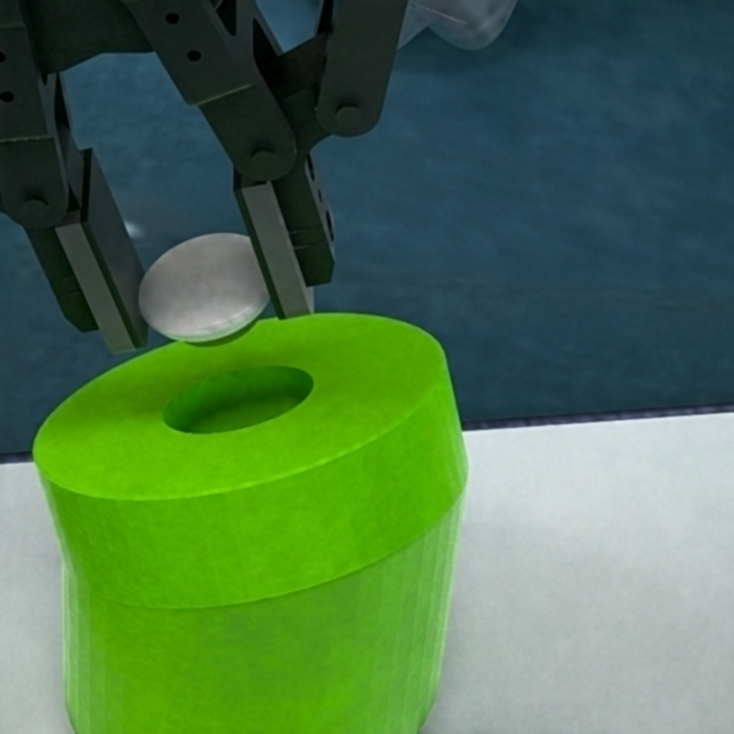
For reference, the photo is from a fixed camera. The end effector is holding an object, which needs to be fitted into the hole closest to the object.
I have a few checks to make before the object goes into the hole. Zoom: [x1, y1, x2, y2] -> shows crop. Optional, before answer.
[110, 190, 390, 470]
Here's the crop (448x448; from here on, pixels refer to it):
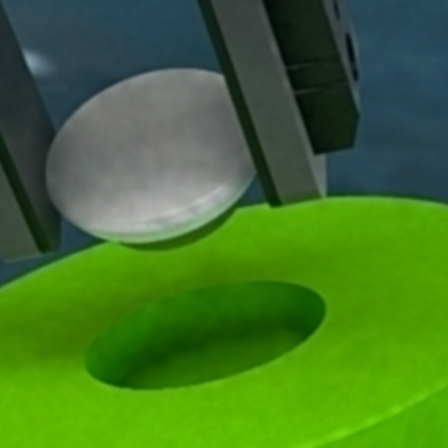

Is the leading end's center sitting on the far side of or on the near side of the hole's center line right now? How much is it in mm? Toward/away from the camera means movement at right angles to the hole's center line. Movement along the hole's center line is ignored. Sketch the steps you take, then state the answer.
Leading end at x=172, y=196, hole at x=205, y=334
Gap along the axis ≈ 19.5 mm
Pushed straight in, it lands at x=207, y=335
Its miss has a component of 1.6 px to the near side
Scale that way ≈ 2.93 px/mm
Offset = 1.6 / 2.93 = 0.5 mm
Answer: 0.5 mm to the near side

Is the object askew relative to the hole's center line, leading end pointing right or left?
right

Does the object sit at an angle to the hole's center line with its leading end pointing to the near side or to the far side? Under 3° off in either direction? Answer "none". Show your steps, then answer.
If it were straight, the object would be seen about 70° from end-on
It's seen about 48° from end-on
Its back end leans 70 - 48 = 22° to the near side, so its leading end points to the far side
Answer: far side
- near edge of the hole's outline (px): x=216, y=380
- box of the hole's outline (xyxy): [84, 280, 326, 389]
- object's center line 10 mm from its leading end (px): x=150, y=140
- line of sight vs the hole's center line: 68°
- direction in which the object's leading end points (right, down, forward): [0.24, 0.68, 0.69]
